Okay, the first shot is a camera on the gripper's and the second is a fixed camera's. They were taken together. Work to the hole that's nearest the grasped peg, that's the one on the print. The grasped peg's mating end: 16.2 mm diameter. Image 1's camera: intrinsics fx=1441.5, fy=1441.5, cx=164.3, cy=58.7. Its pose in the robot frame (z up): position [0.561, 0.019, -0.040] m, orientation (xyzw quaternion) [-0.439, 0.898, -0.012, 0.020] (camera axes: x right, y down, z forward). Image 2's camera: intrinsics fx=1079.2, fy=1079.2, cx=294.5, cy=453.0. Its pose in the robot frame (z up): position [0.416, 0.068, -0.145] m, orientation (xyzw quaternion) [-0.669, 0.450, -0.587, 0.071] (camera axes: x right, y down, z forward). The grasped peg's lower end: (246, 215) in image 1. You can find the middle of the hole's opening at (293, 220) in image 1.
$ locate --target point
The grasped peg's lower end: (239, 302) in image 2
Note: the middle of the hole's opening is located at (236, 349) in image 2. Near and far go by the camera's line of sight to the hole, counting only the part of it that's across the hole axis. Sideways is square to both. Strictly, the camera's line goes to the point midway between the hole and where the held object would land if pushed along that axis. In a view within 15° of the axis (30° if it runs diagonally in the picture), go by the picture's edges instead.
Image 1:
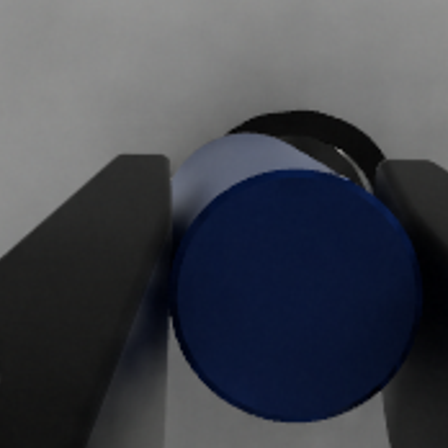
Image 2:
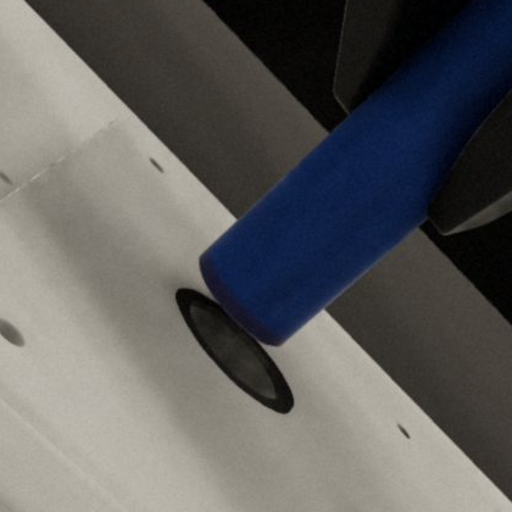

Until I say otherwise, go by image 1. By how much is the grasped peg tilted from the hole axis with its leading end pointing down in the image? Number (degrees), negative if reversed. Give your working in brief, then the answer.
Leading end at (246, 215)
30 mm back along its center line: (270, 253)
If it were straight, that would be at (258, 242)
The difference has a component of 11.4 px down in the image
At about 13.05 px/mm, that's 11.4 / 13.05 = 0.9 mm
Its back end leans asin(0.9 / 30) = 2° that way, so its leading end points up in the image
Final answer: -2
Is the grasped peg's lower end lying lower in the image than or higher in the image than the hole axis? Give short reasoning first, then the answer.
Leading end at (246, 215), hole at (293, 220)
Gap along the axis ≈ 4.2 mm
Pushed straight in, it lands at (244, 212)
Its miss has a component of 8.0 px up in the image
Scale that way ≈ 9.97 px/mm
Offset = 8.0 / 9.97 = 0.8 mm
Final answer: Higher
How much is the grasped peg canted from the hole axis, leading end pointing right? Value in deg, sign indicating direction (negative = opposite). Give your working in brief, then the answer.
Leading end at (246, 215)
30 mm back along its center line: (270, 253)
If it were straight, that would be at (258, 242)
The difference has a component of 13.0 px right
At about 13.01 px/mm, that's 13.0 / 13.01 = 1.0 mm
Its back end leans asin(1.0 / 30) = 2° that way, so its leading end points left
Final answer: -2
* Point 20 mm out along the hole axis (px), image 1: (307, 237)
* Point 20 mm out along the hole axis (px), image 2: (346, 248)
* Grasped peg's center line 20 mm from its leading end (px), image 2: (350, 202)
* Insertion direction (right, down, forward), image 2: [-0.72, 0.62, 0.30]
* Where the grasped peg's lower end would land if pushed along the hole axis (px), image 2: (217, 322)
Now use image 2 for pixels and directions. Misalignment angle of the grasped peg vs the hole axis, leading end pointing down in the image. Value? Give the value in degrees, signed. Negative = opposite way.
-1
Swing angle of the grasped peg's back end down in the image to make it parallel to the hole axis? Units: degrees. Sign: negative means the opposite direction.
-1
